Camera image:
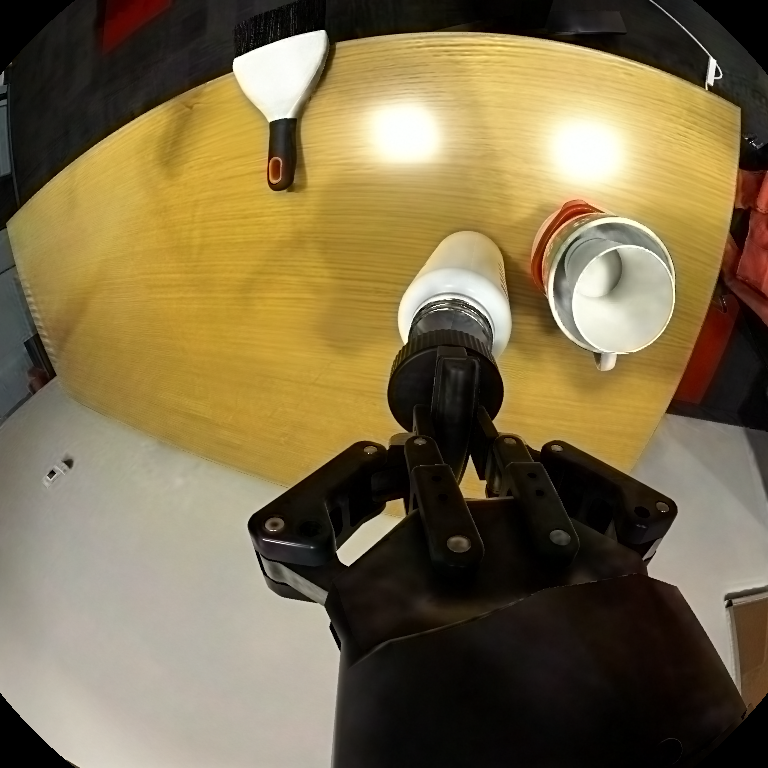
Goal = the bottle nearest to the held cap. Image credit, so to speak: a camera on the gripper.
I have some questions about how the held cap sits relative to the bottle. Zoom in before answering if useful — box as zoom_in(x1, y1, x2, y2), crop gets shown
zoom_in(330, 270, 560, 500)
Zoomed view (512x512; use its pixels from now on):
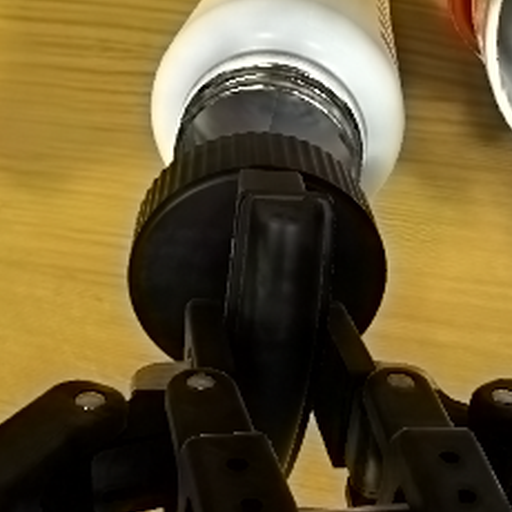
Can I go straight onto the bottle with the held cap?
Not yet. Tilt the held cap's tail end 10 degrees left and 4 degrees to the far side, pivoting on its leading end. Shift the held cap 0.25 cm left and 0.64 cm to the near side. Then guide it straight on.
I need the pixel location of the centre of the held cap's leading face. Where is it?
(254, 241)
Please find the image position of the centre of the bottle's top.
(263, 172)
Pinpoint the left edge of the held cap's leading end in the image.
(135, 220)
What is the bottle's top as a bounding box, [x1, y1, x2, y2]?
[172, 83, 356, 250]
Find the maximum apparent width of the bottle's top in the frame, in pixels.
189 px
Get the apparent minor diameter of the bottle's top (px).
164 px
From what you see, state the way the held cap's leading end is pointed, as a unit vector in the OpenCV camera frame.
[0.10, -0.54, 0.84]
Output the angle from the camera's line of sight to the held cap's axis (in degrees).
32 degrees
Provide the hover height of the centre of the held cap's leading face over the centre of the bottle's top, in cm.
2.87 cm
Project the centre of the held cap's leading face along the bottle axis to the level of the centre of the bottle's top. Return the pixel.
(267, 191)
